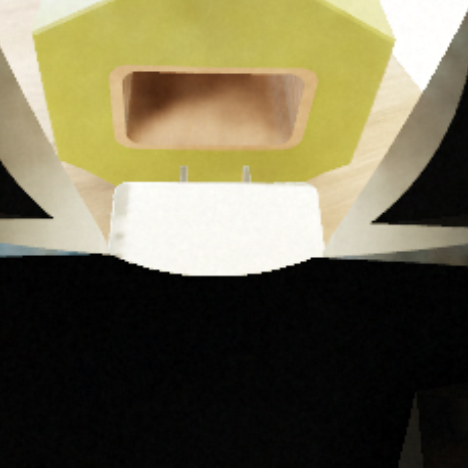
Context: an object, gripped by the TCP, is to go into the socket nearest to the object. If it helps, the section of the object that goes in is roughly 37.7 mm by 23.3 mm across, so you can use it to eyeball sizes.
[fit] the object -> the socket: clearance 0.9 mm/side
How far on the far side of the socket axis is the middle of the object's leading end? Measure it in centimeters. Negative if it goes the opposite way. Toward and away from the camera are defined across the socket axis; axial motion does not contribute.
0.0
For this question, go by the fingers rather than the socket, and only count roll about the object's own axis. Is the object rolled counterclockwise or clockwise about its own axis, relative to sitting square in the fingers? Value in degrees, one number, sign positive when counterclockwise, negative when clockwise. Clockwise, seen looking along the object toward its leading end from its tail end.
-0.7
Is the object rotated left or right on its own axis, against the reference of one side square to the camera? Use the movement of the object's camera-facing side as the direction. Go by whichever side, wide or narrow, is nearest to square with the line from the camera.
Right
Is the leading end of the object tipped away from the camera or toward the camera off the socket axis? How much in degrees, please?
3.6° toward
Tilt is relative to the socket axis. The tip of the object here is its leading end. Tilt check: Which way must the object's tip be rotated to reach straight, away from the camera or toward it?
The tip must be rotated 3.6° away from the camera.
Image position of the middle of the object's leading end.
(214, 172)
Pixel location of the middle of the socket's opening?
(211, 112)
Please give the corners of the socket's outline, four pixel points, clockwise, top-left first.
(121, 70), (307, 74), (289, 145), (126, 143)
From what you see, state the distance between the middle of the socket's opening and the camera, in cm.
12.7 cm
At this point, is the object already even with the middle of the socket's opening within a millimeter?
No
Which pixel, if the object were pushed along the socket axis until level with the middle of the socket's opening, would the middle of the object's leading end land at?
(212, 113)
